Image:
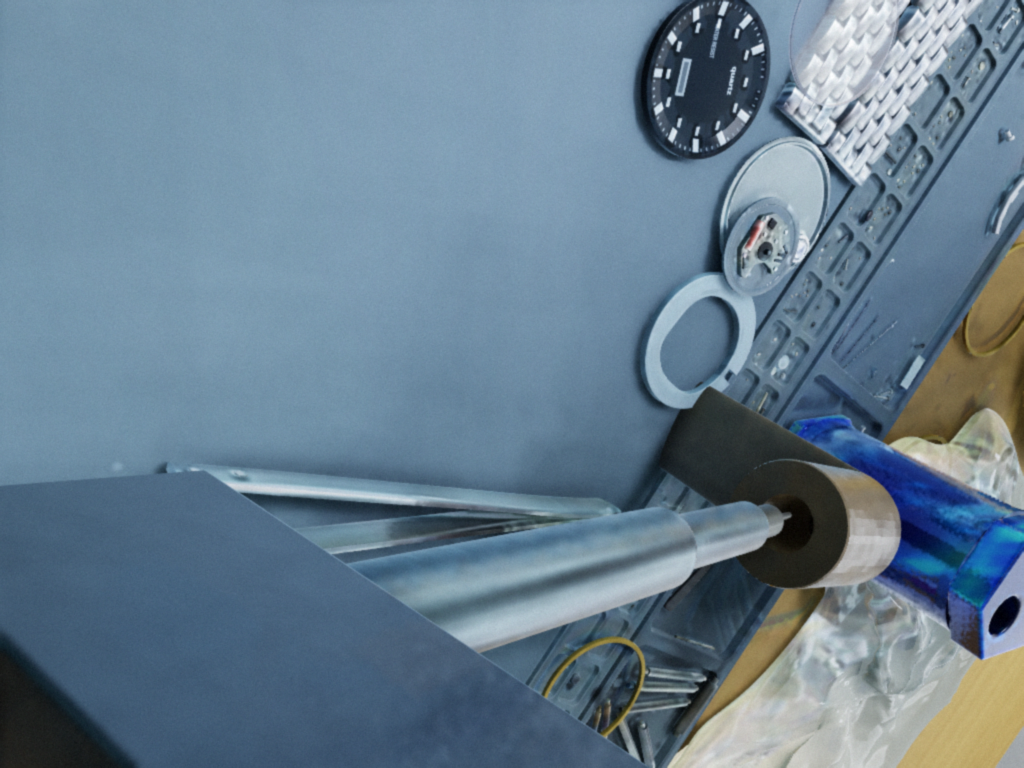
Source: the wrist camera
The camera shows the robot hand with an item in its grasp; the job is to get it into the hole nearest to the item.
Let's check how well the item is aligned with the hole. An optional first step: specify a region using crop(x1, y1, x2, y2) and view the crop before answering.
crop(660, 410, 880, 630)
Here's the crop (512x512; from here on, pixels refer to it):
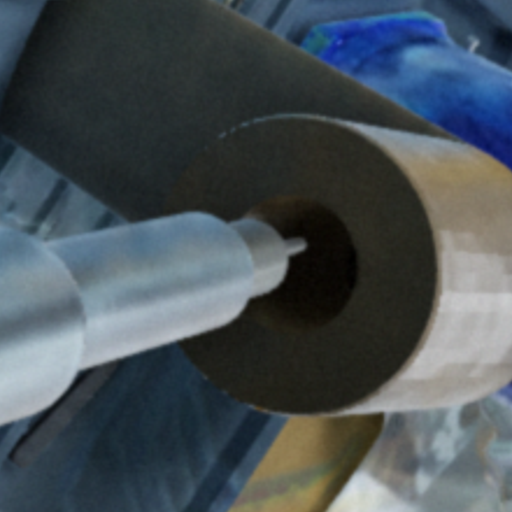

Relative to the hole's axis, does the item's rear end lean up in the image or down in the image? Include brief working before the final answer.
Leading end at (300, 244)
30 mm back along its center line: (123, 289)
If it were straight, that would be at (112, 230)
The difference has a component of 58.2 px down in the image
At about 16.14 px/mm, that's 58.2 / 16.14 = 3.6 mm
Its rear end leans asin(3.6 / 30) = 7° that way, so its leading end points up in the image
Answer: down

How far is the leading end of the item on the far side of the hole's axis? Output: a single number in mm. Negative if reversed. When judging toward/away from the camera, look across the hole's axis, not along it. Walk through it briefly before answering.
Leading end at (300, 244), hole at (290, 264)
Gap along the axis ≈ 7.2 mm
Pushed straight in, it lands at (338, 247)
Its miss has a component of 47.0 px towards the camera
Scale that way ≈ 12.8 px/mm
Offset = 47.0 / 12.8 = 3.7 mm
Answer: -3.7

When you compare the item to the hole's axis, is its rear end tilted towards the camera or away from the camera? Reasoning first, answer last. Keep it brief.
Leading end at (300, 244)
30 mm back along its center line: (123, 289)
If it were straight, that would be at (112, 230)
The difference has a component of 12.0 px towards the camera
At about 14.65 px/mm, that's 12.0 / 14.65 = 0.8 mm
Its rear end leans asin(0.8 / 30) = 2° that way, so its leading end points away from the camera
Answer: towards

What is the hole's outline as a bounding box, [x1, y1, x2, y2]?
[226, 195, 357, 333]

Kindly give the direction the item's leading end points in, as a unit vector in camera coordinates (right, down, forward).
[0.59, 0.01, 0.81]

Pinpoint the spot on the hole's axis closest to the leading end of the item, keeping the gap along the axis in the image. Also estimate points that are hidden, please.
(251, 261)

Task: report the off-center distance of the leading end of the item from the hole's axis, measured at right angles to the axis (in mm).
4.0 mm
